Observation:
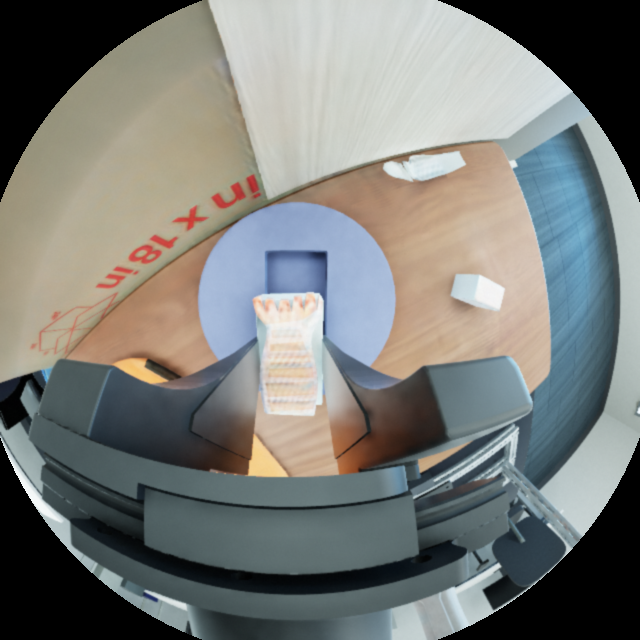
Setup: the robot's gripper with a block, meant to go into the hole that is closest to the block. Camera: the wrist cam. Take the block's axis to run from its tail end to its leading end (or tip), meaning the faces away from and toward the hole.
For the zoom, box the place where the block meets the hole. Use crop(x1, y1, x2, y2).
crop(120, 130, 420, 430)
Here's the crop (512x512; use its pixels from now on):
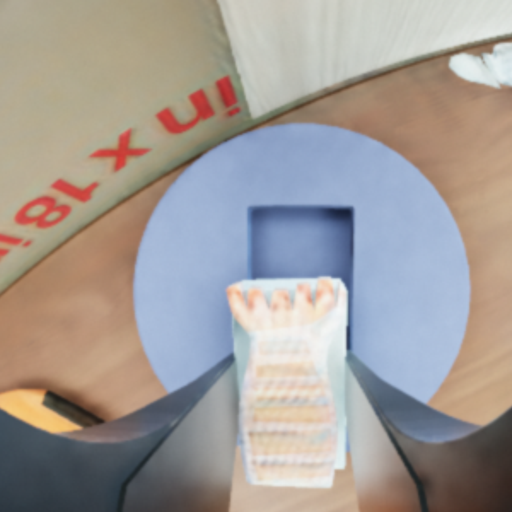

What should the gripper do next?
Tilt the block's tail end 4 degrees toward the top of the picture, pivoting on its leading end. Move the block 3 mm right and 25 mm toward the top of the picture. Then push it straight in.
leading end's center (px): (293, 366)
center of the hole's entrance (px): (300, 299)
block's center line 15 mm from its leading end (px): (292, 381)
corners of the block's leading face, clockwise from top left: (241, 279), (341, 277), (340, 440), (252, 441)
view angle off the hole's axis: 7 degrees

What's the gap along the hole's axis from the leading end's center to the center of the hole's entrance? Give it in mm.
Unclear when looking along the axis: roughly 0 to 15 mm. A look from the side would settle it.
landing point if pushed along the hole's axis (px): (293, 363)
